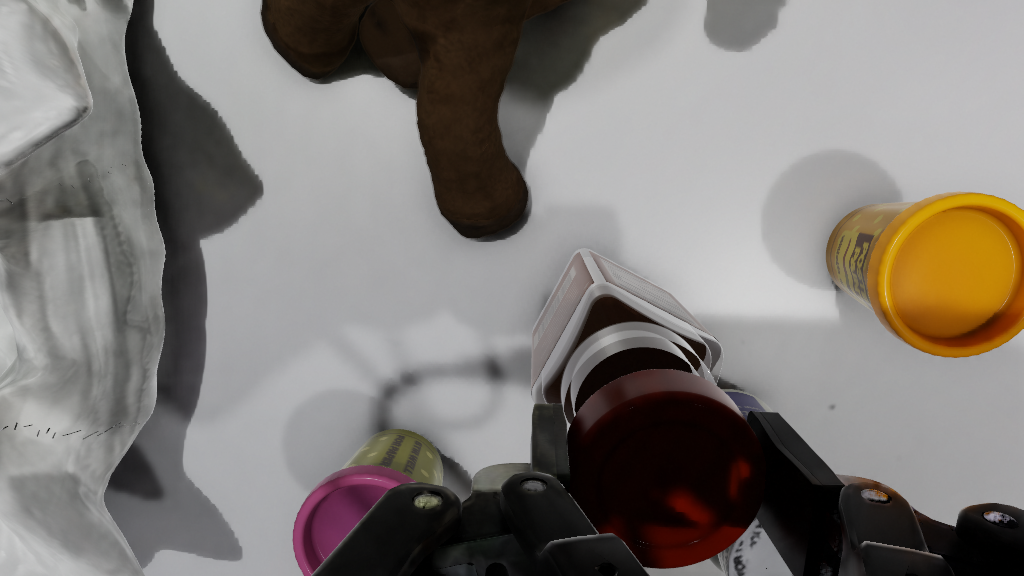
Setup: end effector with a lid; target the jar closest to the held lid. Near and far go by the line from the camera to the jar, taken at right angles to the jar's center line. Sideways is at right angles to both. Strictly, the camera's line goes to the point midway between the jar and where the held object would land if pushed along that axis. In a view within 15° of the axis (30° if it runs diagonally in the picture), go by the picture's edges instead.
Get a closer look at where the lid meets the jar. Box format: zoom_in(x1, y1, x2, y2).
zoom_in(420, 196, 800, 576)
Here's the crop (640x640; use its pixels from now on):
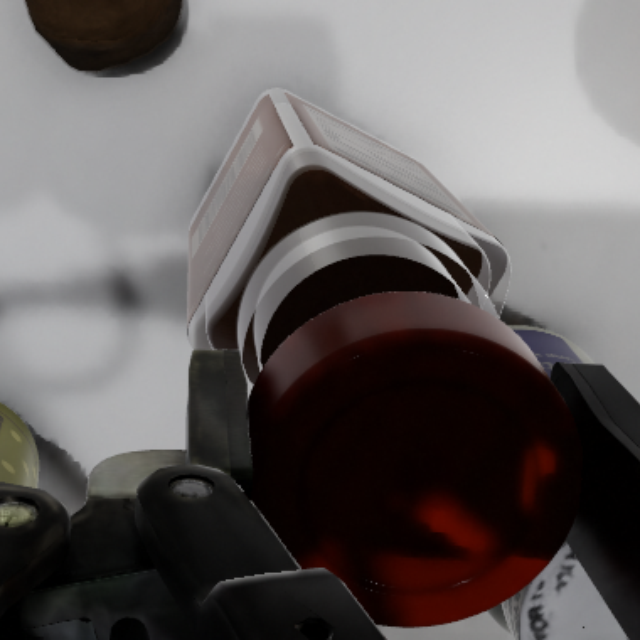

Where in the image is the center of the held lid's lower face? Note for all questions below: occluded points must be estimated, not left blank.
(397, 435)

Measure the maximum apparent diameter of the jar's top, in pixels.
266 px

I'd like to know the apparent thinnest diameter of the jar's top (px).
248 px

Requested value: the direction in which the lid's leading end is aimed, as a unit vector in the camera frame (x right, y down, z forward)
[0.01, -0.26, 0.96]

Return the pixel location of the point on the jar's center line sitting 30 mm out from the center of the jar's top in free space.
(412, 457)

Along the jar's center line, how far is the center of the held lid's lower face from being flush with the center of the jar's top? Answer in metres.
0.0047 m

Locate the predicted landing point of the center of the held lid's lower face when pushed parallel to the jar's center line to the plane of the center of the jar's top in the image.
(391, 422)

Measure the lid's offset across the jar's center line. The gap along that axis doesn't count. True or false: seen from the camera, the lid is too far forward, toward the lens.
False

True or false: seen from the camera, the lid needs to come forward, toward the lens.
True

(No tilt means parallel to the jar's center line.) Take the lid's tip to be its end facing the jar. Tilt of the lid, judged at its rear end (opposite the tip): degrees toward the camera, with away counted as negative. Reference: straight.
-5°
